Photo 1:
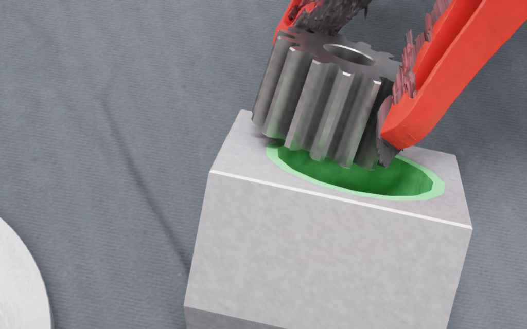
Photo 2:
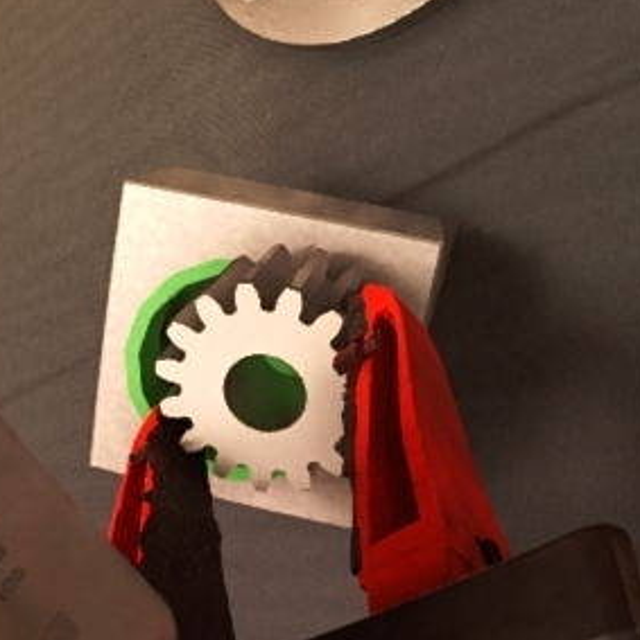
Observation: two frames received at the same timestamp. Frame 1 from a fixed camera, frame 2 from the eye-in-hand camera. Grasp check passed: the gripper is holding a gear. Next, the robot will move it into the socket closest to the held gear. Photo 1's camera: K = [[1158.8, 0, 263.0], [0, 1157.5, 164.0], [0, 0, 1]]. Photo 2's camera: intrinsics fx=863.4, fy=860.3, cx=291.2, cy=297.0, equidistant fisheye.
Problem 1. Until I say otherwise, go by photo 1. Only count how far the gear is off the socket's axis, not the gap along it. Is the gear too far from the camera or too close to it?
Too far from the camera, by 11 mm.

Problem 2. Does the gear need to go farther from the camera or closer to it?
Closer to the camera, by 11 mm.

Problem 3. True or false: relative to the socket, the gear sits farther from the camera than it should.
True

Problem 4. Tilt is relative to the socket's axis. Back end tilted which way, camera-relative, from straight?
Toward the camera.

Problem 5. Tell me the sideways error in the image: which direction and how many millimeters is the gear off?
Left, 11 mm

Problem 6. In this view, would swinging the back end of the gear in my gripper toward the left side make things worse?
No
